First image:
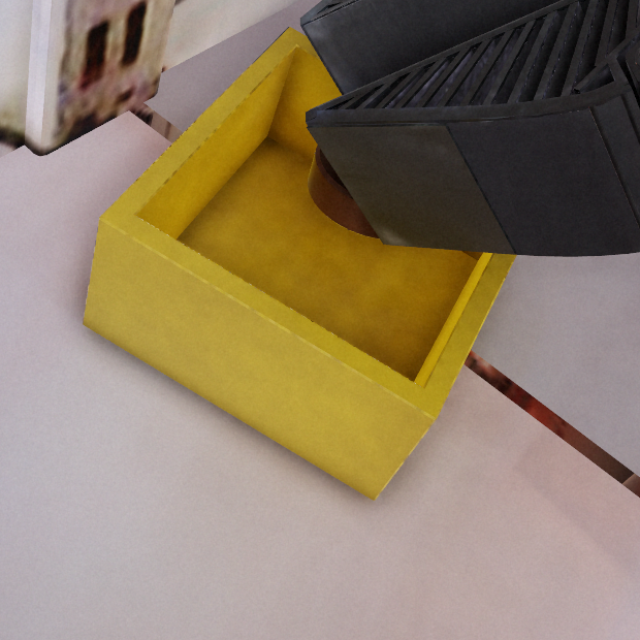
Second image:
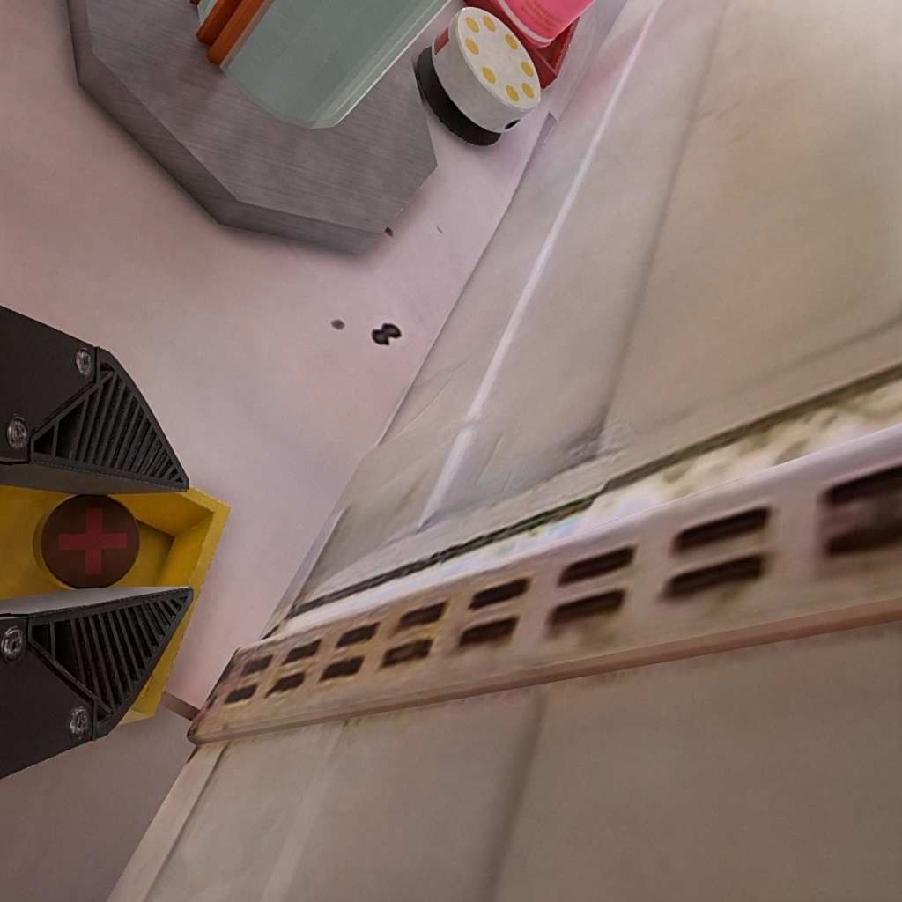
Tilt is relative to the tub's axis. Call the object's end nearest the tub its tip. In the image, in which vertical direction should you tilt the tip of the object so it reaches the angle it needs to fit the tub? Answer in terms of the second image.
Down
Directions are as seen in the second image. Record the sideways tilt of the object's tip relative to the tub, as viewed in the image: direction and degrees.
Left, 4.9°
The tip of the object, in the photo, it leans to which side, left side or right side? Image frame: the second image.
left
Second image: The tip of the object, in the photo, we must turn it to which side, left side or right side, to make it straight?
right
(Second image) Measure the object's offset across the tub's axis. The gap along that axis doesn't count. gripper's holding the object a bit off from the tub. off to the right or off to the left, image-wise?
to the left
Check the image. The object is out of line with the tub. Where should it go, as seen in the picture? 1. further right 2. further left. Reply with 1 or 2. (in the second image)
1
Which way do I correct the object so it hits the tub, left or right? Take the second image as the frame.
right
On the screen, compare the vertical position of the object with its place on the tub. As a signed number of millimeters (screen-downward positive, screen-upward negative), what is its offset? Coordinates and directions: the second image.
-2.3 mm
